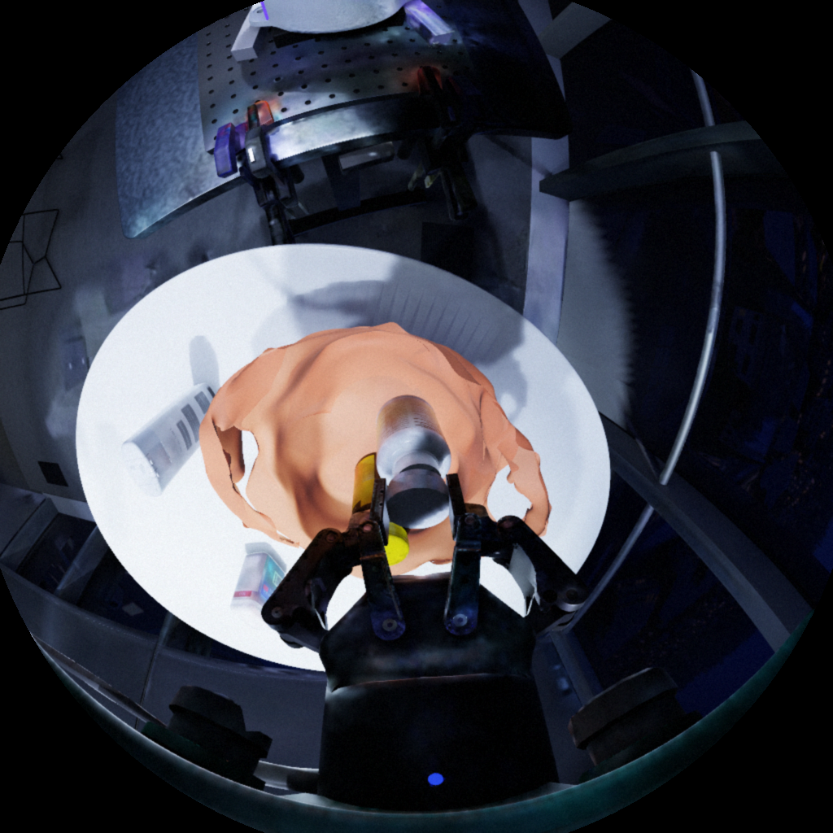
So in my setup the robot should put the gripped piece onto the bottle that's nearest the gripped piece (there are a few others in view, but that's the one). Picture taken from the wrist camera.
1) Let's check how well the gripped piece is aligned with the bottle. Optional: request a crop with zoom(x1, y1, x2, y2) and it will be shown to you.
zoom(360, 430, 470, 540)
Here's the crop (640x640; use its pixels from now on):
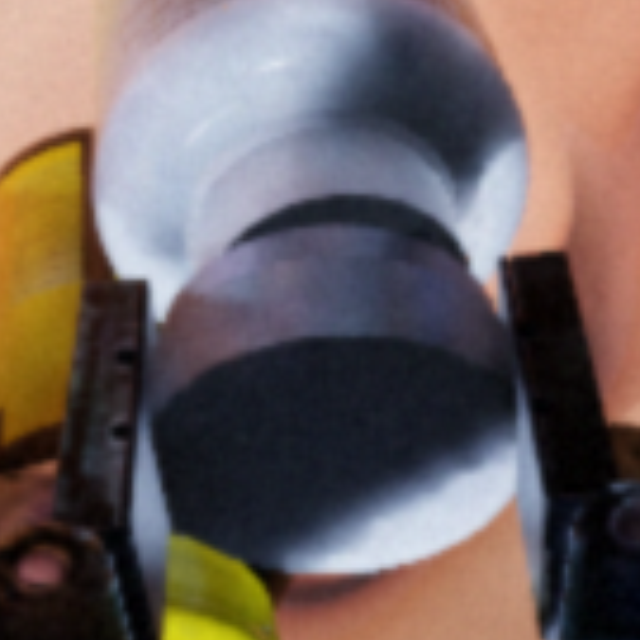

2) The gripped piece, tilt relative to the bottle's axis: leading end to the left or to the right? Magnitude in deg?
6 degrees right

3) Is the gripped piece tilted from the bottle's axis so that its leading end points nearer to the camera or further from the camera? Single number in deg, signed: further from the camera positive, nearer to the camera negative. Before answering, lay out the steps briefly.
Leading end at [330, 346]
10 mm back along its center line: [334, 417]
If it were straight, that would be at [341, 407]
The difference has a component of 8.9 px further from the camera
At about 7.08 px/mm, that's 8.9 / 7.08 = 1.3 mm
Its rear end leans asin(1.3 / 10) = 7° that way, so its leading end points nearer to the camera
Final answer: -7

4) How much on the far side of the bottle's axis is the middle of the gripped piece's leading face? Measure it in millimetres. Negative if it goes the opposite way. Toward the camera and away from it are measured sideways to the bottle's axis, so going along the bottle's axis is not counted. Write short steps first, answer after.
Leading end at [330, 346], bottle at [338, 307]
Gap along the axis ≈ 14.0 mm
Pushed straight on, it lands at [314, 269]
Its miss has a component of 41.6 px nearer to the camera
Scale that way ≈ 6.79 px/mm
Offset = 41.6 / 6.79 = 6.1 mm
Final answer: -6.1
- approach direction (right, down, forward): [-0.12, -0.43, 0.89]
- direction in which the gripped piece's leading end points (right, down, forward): [-0.04, -0.56, 0.83]
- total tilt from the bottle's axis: 9 degrees
